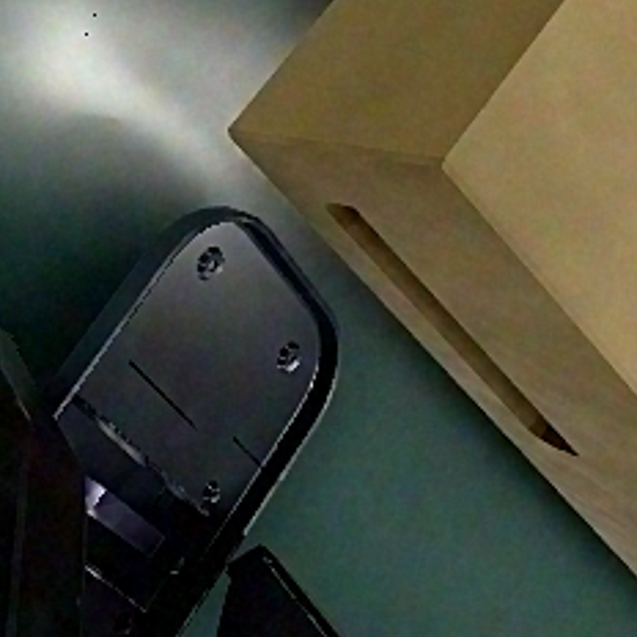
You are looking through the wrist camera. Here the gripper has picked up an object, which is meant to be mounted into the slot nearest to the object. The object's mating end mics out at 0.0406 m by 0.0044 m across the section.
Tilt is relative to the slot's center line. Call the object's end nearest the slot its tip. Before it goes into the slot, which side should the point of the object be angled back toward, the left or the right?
It should be angled back toward the right.

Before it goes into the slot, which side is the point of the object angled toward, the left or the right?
It's angled toward the left.

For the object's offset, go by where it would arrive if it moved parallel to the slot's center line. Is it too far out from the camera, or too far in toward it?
Too far out from the camera, 8.7 mm.

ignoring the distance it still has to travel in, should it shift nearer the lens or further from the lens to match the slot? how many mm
nearer the lens, 8.7 mm

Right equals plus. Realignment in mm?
18.6 mm
